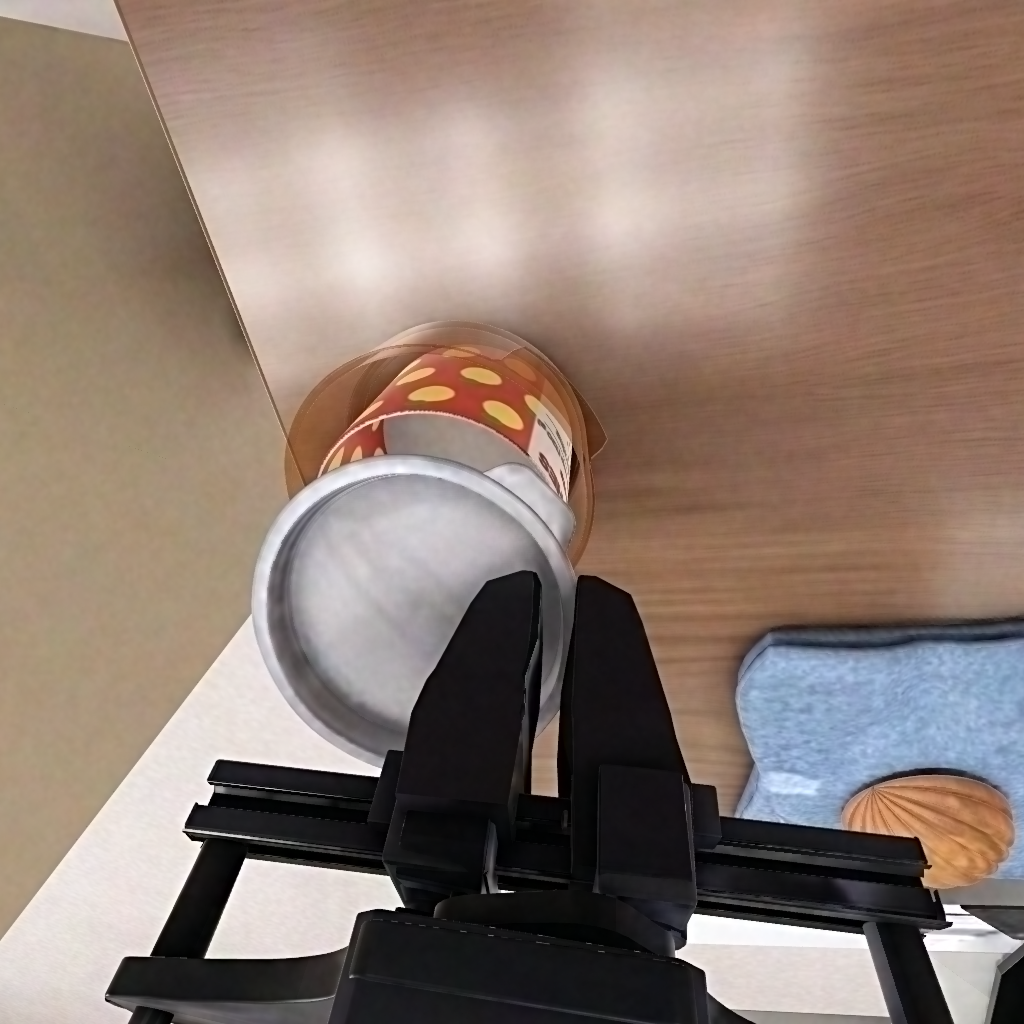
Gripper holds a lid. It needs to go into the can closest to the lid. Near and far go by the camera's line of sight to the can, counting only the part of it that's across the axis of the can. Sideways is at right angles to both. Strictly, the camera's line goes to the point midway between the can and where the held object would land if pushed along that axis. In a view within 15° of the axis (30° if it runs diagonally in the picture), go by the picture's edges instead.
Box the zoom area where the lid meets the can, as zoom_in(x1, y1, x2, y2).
zoom_in(210, 290, 760, 840)
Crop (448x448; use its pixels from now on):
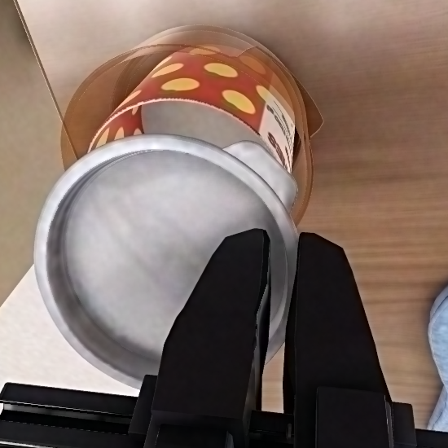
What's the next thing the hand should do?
Swing the lid's tail end 7° to the right and 17° further from the camera, pivoting on its leading end. Shift the lid 4 mm to the left and 3 mm nearer to the camera. Then push it straight in.
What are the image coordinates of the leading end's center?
(174, 260)
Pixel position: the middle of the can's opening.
(184, 195)
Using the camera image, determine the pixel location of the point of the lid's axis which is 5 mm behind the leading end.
(169, 268)
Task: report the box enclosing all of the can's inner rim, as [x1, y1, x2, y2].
[86, 101, 284, 272]
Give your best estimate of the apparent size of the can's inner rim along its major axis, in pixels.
204 px
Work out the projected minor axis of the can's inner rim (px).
165 px
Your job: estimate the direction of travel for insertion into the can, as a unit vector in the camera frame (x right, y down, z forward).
[0.12, -0.51, 0.85]
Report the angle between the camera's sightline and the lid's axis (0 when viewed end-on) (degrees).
27°
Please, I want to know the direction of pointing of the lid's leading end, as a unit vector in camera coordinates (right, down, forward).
[0.12, -0.22, 0.97]
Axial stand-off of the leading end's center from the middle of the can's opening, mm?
24 mm
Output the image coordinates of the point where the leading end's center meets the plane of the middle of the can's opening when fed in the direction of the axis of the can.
(194, 207)
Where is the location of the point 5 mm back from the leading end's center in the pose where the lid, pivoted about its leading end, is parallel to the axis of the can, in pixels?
(169, 273)
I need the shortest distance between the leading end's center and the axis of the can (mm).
5 mm
